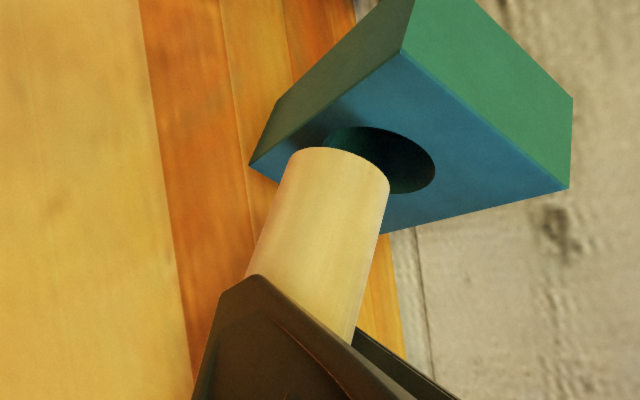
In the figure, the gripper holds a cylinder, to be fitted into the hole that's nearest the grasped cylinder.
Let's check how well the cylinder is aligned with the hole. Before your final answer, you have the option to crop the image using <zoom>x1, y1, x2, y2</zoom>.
<zoom>160, 20, 510, 370</zoom>
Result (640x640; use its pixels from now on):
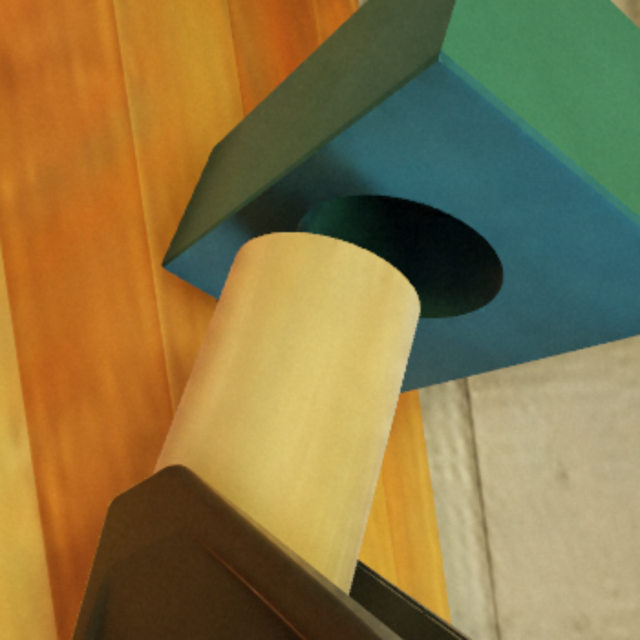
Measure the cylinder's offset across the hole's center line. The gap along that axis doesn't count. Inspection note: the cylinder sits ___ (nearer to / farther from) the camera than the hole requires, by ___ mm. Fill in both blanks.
Nearer to, 3.0 mm
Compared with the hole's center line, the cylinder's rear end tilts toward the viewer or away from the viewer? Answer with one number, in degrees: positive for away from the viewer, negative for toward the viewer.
1
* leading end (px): [326, 285]
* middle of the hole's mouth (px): [396, 262]
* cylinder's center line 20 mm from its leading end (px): [288, 406]
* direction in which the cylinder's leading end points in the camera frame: [0.29, -0.87, 0.41]
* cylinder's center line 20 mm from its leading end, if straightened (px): [287, 404]
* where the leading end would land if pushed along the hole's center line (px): [343, 236]
